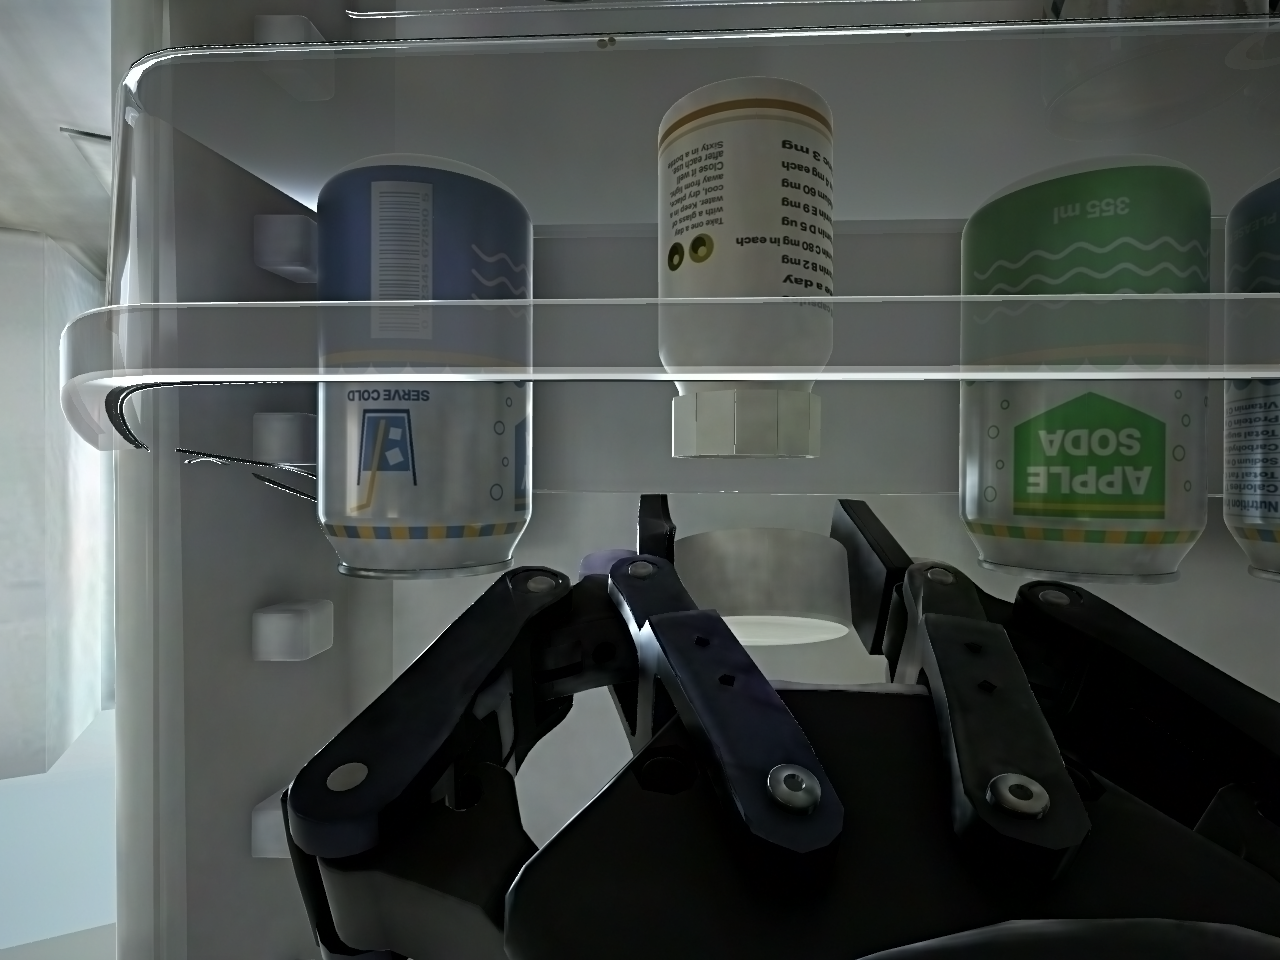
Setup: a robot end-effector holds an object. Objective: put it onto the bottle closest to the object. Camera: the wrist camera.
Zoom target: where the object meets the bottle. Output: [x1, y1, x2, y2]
[600, 360, 910, 670]
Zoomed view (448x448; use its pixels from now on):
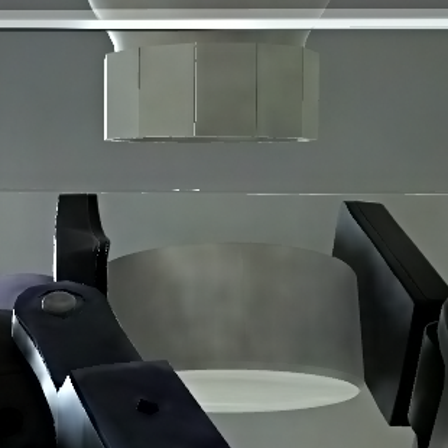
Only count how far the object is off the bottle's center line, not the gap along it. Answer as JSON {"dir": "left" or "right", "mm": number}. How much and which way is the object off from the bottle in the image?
{"dir": "right", "mm": 2.2}
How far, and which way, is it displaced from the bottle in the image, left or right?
2.2 mm right
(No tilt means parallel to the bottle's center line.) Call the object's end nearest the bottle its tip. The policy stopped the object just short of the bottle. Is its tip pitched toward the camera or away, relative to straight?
Its tip is pitched away from the camera.
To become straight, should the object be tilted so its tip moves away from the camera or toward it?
It should be tilted so its tip moves toward the camera.
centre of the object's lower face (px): x=219, y=281
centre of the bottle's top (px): x=208, y=140
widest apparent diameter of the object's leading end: 268 px
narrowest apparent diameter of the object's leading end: 72 px
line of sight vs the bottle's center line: 89 degrees
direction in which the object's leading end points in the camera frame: [0.03, -0.93, 0.37]
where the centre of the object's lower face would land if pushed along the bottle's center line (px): x=220, y=139
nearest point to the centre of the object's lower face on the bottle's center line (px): x=206, y=273
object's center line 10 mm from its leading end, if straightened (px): x=218, y=341
